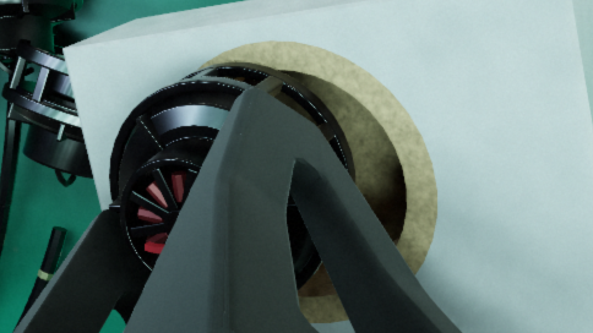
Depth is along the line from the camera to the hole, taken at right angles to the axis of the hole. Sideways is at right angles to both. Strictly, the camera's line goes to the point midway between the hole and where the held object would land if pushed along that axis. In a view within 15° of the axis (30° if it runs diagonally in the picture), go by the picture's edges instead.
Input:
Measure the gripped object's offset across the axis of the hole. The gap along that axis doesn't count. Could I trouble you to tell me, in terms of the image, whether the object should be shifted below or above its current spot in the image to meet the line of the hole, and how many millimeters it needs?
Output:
Below, 6.4 mm
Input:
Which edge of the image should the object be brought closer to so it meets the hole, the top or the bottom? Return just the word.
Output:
bottom
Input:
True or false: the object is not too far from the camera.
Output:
False
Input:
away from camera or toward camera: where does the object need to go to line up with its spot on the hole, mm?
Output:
toward camera, 3.6 mm
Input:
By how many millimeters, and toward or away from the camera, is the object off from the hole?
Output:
3.6 mm away from the camera.
